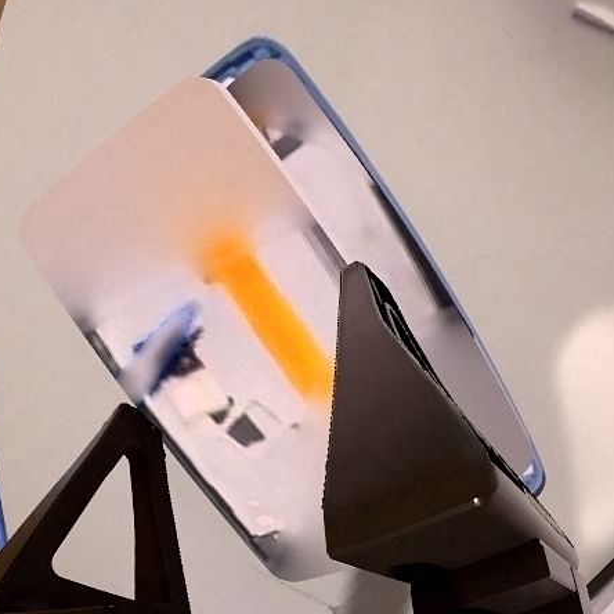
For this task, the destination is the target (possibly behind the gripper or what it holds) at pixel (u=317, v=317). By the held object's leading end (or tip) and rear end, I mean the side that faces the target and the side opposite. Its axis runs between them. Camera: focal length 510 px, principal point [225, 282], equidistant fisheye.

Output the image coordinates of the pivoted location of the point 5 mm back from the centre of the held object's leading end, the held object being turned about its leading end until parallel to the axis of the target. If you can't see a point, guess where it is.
[246, 369]
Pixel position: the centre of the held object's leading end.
[253, 363]
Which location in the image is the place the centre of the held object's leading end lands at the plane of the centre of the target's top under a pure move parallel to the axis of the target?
[270, 349]
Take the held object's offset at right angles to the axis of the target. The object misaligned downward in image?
Yes
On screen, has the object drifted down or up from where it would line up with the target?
Down
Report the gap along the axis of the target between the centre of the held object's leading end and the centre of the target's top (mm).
14.7 mm
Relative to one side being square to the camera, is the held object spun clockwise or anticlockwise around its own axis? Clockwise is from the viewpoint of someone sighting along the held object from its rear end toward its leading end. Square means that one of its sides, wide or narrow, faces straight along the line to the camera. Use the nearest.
Clockwise
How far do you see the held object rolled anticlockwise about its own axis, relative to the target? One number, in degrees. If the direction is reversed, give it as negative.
1
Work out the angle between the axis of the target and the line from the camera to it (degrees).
19°
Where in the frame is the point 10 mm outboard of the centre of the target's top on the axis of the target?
[307, 325]
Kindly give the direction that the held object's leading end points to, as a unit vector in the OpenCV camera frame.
[0.36, -0.29, 0.89]
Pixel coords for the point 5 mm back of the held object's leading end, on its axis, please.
[247, 371]
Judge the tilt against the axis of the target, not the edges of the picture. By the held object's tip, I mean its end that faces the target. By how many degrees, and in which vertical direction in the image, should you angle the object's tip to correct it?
8° down
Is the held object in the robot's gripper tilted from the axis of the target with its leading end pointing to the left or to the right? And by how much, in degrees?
Left, 3°
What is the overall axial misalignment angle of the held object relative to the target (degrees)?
9°
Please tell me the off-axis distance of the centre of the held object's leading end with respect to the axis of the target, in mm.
18.0 mm
